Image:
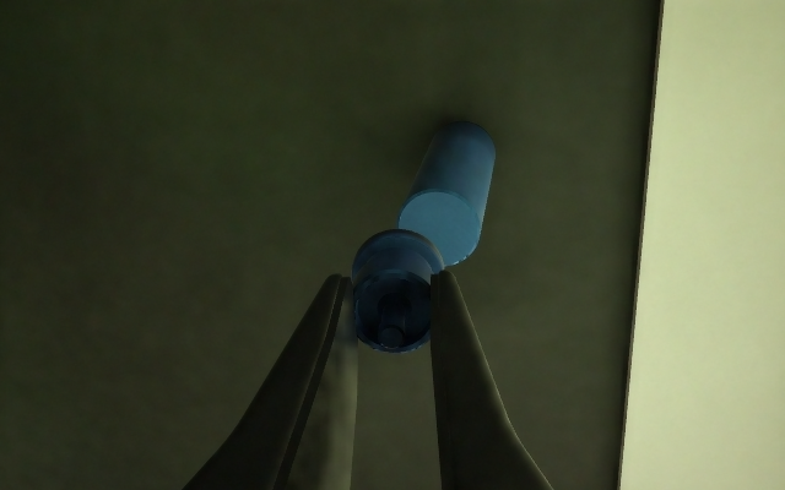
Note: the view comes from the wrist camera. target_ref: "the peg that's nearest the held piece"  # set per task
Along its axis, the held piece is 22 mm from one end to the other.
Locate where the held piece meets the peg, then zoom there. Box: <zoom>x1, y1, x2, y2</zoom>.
<zoom>240, 100, 580, 440</zoom>
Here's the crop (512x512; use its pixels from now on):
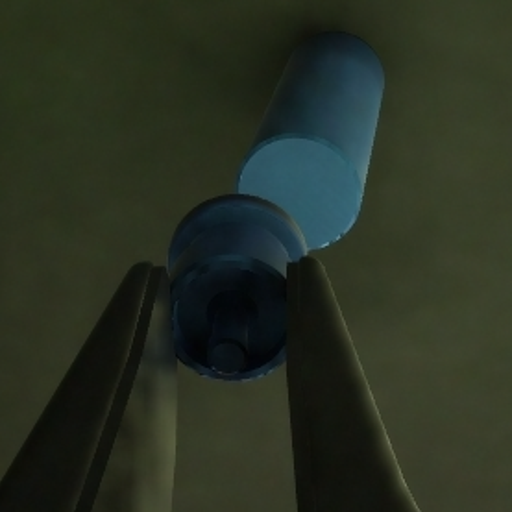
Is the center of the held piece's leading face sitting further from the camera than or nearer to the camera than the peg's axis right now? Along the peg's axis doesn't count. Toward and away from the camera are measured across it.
Nearer
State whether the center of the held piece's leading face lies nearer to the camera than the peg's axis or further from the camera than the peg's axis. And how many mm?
Nearer, 3.3 mm
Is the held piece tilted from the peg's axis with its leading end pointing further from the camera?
Yes
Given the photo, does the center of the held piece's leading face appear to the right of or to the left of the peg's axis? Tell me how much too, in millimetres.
Left, 4.0 mm
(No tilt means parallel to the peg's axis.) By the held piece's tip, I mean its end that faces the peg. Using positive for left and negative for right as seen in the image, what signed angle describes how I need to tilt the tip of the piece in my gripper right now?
-6°
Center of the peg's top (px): (297, 194)
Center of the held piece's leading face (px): (238, 256)
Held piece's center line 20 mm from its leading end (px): (228, 346)
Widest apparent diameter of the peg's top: 127 px
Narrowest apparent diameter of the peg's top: 116 px
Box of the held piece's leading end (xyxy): [169, 192, 307, 319]
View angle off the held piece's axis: 24°
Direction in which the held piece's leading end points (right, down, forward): [0.05, -0.37, 0.93]
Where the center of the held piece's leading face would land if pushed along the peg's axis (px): (275, 160)
